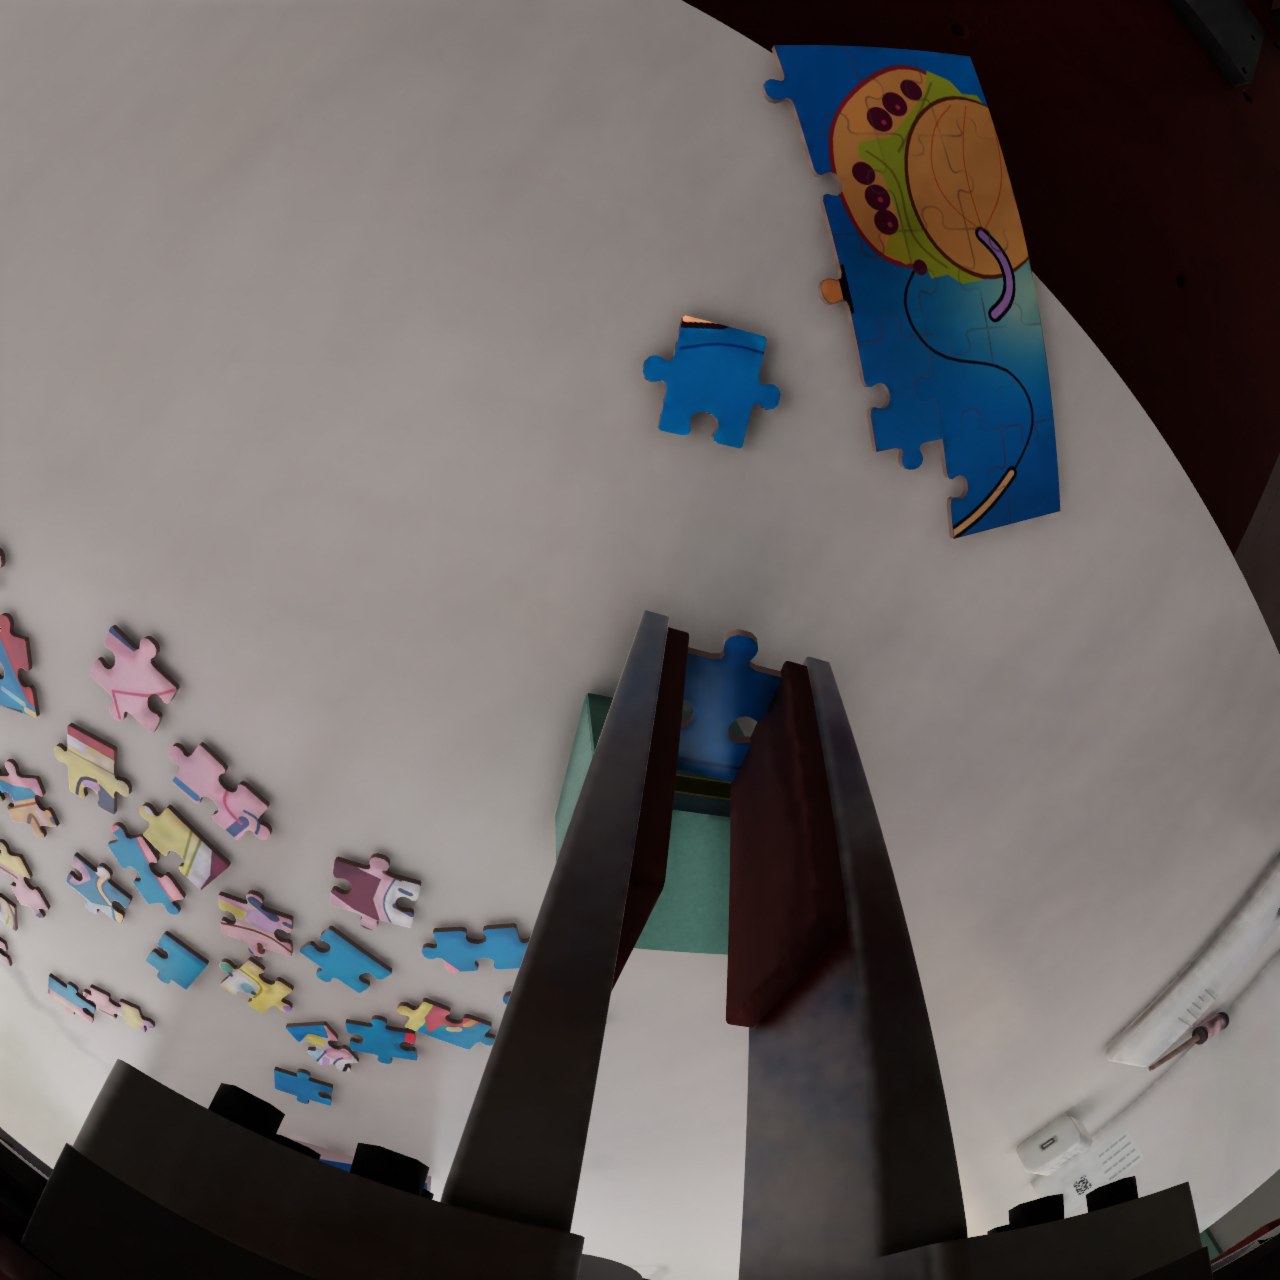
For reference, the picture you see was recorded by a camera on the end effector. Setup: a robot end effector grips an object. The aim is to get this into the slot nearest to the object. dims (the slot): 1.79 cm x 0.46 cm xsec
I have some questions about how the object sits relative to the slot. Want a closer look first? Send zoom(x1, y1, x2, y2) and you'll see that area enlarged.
zoom(530, 530, 880, 880)
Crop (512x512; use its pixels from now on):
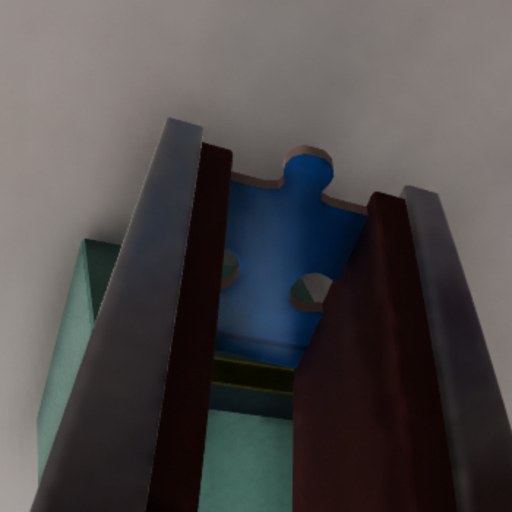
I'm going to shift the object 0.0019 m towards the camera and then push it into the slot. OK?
No. That move goes the wrong way. Tilt the object's tail end 3 deg left and 14 deg away from the camera, pivoting on its leading end. Turn it 9 deg counterclockwise, as seen from its tail end. Shift the object 0.0019 m away from the camera. Then slide it straight in.
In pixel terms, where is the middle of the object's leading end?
[234, 350]
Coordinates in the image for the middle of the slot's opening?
[227, 372]
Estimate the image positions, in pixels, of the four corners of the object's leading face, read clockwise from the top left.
[165, 328], [303, 360], [303, 371], [163, 338]
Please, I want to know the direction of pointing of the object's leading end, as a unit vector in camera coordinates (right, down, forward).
[-0.24, 0.81, 0.53]
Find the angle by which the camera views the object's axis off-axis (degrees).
49
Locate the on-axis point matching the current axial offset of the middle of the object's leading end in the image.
[237, 342]
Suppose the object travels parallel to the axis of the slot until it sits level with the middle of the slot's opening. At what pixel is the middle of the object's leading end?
[224, 380]
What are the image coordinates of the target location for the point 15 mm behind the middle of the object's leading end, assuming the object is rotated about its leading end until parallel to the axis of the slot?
[279, 219]
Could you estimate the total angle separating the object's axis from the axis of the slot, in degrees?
14
